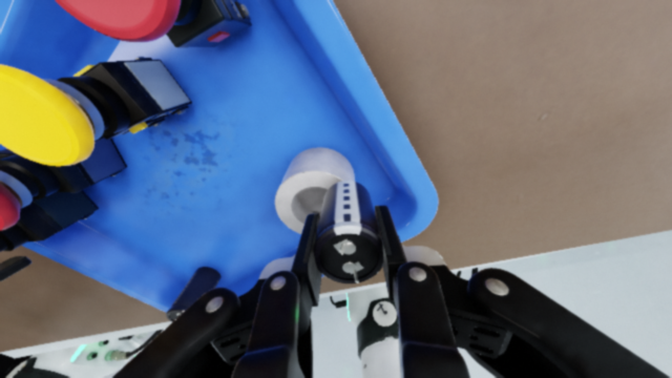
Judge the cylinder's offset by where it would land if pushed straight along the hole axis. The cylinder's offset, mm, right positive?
20.5 mm
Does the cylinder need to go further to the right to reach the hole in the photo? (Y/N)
N
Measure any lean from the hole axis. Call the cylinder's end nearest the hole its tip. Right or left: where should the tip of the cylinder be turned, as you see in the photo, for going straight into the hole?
left
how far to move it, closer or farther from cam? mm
farther, 13.0 mm
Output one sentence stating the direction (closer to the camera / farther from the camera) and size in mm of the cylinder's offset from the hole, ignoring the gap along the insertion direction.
The cylinder is 13.0 mm closer to the camera.
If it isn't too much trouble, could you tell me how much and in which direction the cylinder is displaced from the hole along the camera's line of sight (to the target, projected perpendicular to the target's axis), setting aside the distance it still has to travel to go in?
13.0 mm toward the camera
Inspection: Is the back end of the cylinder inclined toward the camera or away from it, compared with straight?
The back end is inclined 9° toward the camera.
